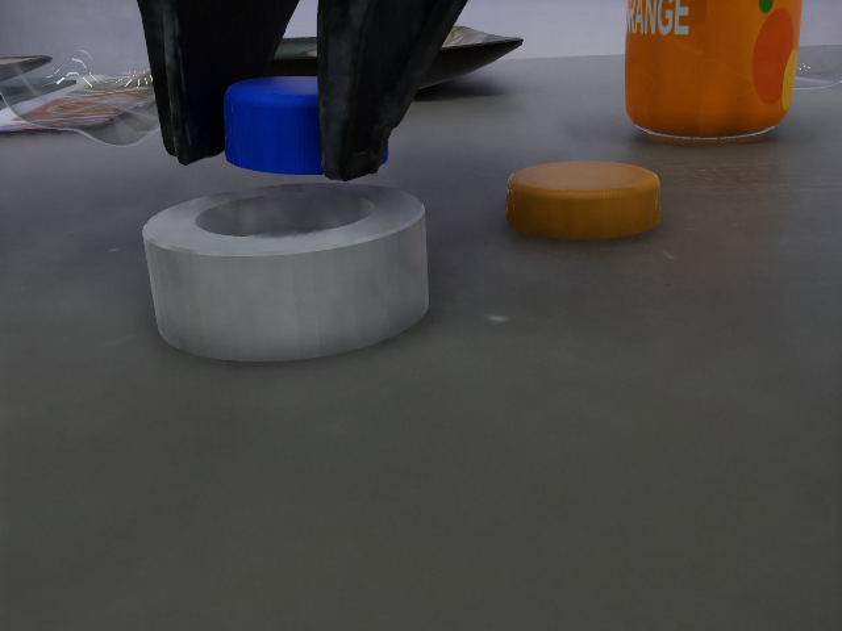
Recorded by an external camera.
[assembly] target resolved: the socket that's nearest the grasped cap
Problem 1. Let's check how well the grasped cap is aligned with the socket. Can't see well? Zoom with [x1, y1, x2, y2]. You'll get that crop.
[110, 0, 510, 400]
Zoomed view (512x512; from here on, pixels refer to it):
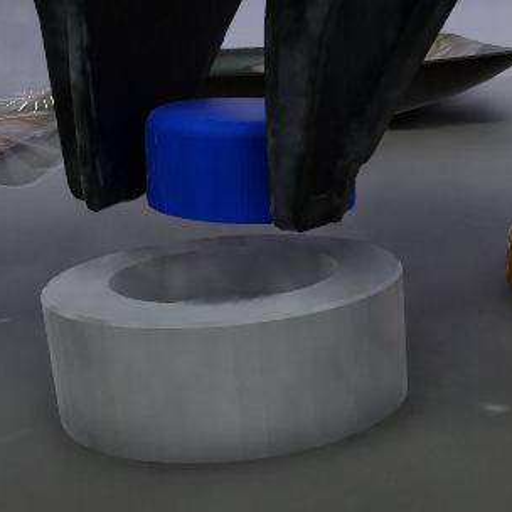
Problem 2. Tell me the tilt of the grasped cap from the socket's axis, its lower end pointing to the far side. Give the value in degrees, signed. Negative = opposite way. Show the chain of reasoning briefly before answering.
If it were straight, the grasped cap would be seen about 80° from end-on
It's seen about 78° from end-on
Its top leans 80 - 78 = 2° to the near side, so its lower end points to the far side
Answer: +2
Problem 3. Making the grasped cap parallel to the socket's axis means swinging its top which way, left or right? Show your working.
Lower end at (252, 200)
10 mm back along its center line: (251, 133)
If it were straight, that would be at (246, 133)
The difference has a component of 4.8 px right
At about 6.8 px/mm, that's 4.8 / 6.8 = 0.7 mm
Its top leans asin(0.7 / 10) = 4° that way, so its lower end points left
Answer: Left
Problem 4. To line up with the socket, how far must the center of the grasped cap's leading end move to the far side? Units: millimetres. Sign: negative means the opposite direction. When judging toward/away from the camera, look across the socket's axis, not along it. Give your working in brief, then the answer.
Lower end at (252, 200), socket at (224, 272)
Gap along the axis ≈ 10.4 mm
Pushed straight in, it lands at (258, 267)
Its miss has a component of 1.6 px to the far side
Scale that way ≈ 1.53 px/mm
Offset = 1.6 / 1.53 = 1.0 mm
Answer: -1.0
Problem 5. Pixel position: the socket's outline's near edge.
(225, 301)
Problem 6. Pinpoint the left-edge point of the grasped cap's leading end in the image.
(147, 201)
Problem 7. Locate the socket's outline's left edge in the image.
(108, 281)
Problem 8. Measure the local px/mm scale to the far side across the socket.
1.5
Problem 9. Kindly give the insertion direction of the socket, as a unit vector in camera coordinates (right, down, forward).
[0.05, 0.93, 0.36]
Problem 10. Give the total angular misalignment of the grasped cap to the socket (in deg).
4 degrees
